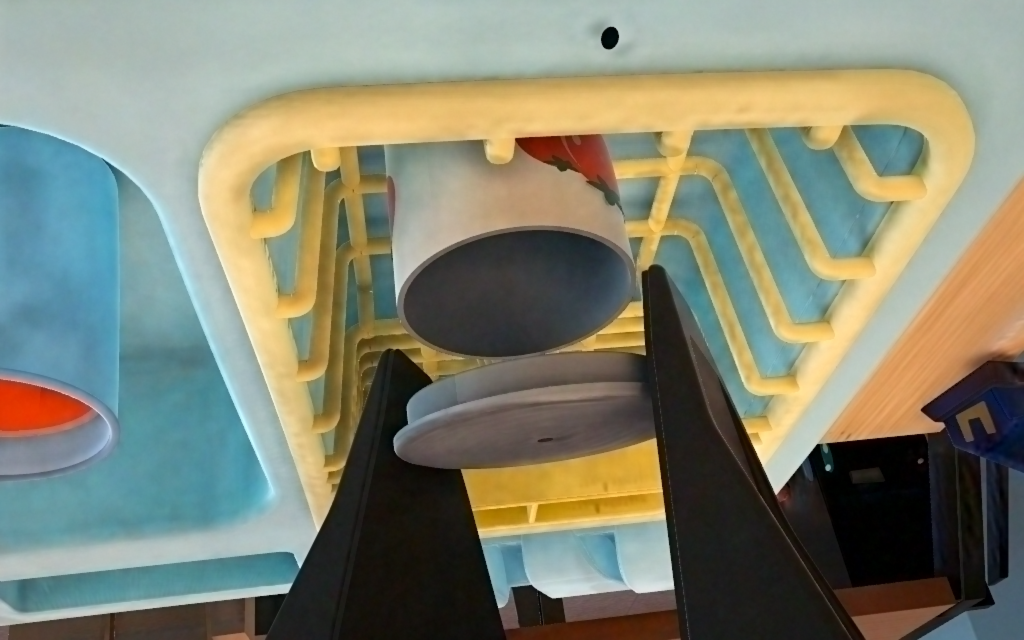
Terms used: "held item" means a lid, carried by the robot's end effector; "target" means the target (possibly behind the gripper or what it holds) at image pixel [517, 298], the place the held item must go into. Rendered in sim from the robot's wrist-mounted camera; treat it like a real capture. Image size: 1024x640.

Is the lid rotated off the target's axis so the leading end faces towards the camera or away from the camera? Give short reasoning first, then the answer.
Leading end at (538, 392)
10 mm back along its center line: (547, 455)
If it were straight, that would be at (548, 450)
The difference has a component of 6.0 px away from the camera
At about 2.67 px/mm, that's 6.0 / 2.67 = 2.2 mm
Its back end leans asin(2.2 / 10) = 13° that way, so its leading end points towards the camera
=> towards

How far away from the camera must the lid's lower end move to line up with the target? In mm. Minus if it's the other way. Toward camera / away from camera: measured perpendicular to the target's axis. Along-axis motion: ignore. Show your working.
Leading end at (538, 392), target at (517, 298)
Gap along the axis ≈ 26.8 mm
Pushed straight in, it lands at (515, 255)
Its miss has a component of 43.3 px towards the camera
Scale that way ≈ 3.19 px/mm
Offset = 43.3 / 3.19 = 13.6 mm
=> 13.6

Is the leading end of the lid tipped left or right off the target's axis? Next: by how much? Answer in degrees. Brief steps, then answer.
Leading end at (538, 392)
10 mm back along its center line: (547, 455)
If it were straight, that would be at (548, 450)
The difference has a component of 1.4 px left
At about 6.59 px/mm, that's 1.4 / 6.59 = 0.2 mm
Its back end leans asin(0.2 / 10) = 1° that way, so its leading end points right
=> right, 1 degree

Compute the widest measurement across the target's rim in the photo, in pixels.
229 px

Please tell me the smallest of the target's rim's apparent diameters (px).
126 px

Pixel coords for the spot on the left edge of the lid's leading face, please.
(408, 410)

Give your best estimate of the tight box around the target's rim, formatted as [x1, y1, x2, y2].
[403, 227, 630, 356]

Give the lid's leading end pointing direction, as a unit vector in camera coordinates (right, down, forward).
[-0.13, -0.94, 0.33]

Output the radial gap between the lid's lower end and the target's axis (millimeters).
13.6 mm
